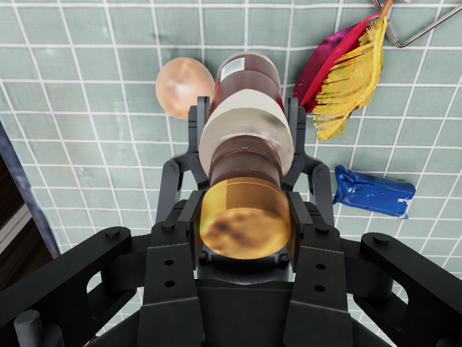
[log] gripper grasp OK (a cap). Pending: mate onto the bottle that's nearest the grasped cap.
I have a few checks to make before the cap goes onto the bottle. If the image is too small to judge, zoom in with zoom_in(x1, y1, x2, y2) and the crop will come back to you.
zoom_in(150, 120, 290, 260)
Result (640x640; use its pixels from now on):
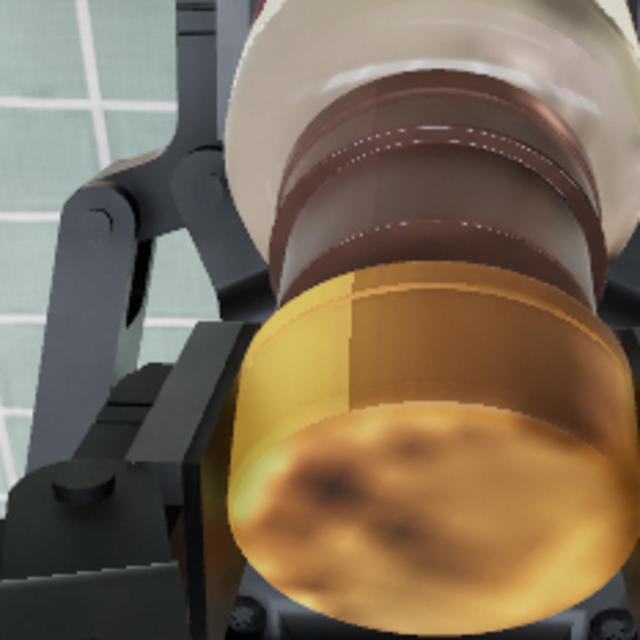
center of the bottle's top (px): (434, 356)
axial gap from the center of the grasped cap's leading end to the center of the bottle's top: 6 mm

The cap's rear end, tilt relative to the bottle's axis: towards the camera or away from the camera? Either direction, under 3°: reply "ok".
away
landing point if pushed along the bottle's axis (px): (435, 359)
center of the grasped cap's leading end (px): (434, 397)
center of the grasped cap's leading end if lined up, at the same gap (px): (434, 394)
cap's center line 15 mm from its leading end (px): (434, 521)
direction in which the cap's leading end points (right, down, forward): [0.04, -0.70, 0.71]
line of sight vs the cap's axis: 50°
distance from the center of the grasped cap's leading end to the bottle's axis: 0 mm
